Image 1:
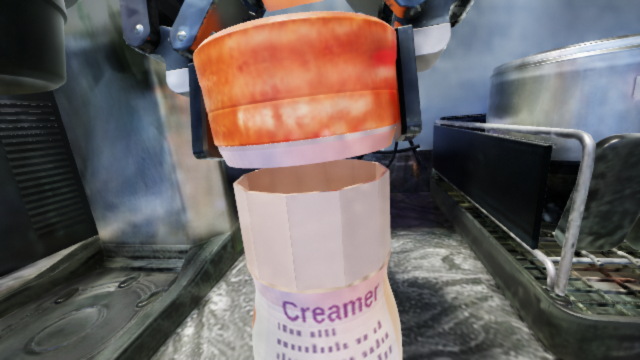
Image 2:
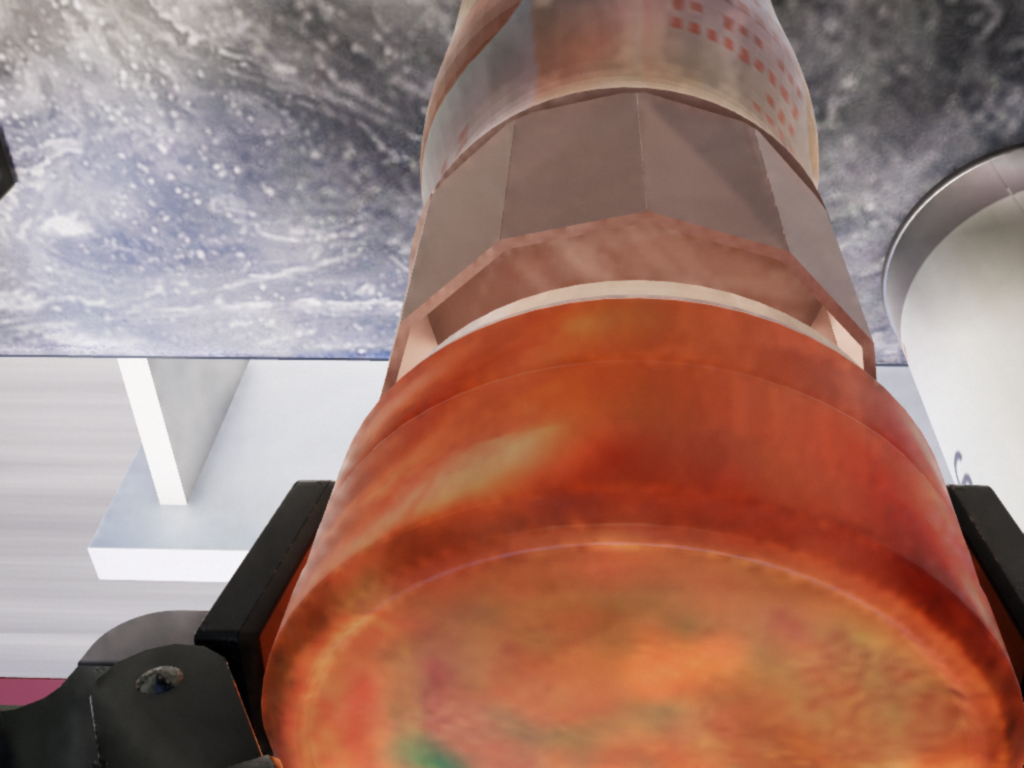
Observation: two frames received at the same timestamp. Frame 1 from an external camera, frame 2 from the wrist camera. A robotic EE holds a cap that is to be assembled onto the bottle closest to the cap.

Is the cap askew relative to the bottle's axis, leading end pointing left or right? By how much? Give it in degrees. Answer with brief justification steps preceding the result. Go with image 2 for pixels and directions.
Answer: Leading end at [633, 509]
30 mm back along its center line: [631, 713]
If it were straight, that would be at [643, 713]
The difference has a component of 12.0 px left
At about 9.92 px/mm, that's 12.0 / 9.92 = 1.2 mm
Its tail end leans asin(1.2 / 30) = 2° that way, so its leading end points right
Final answer: 2 degrees right

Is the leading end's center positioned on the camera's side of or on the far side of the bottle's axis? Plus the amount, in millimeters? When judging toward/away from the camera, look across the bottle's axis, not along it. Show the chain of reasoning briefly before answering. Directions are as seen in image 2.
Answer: Image 2: leading end at [633, 509], bottle at [625, 439]
Image 1: leading end at [309, 150], bottle at [311, 172]
Let g be the gap along the axis, d the offset away from image 2's camera, and s the offset to the right in image 2
s ≈ 0.6 mm
In image 2 it looks 8.7 mm out along the axis: 0.64 g + 0.77 d = 8.7
In image 1 it looks 9.2 mm out along the axis: 0.98 g - 0.21 d - 0.03 s = 9.2
Solving: g = 10.0 mm, d = 3.0 mm
Final answer: 3.0 mm to the far side
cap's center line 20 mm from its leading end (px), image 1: [303, 99]
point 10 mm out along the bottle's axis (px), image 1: [309, 149]
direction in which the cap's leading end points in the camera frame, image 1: [0.12, 0.96, 0.24]
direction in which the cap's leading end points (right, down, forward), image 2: [0.09, -0.60, 0.79]
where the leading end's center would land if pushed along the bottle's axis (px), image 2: [631, 456]
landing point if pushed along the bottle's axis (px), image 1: [312, 173]
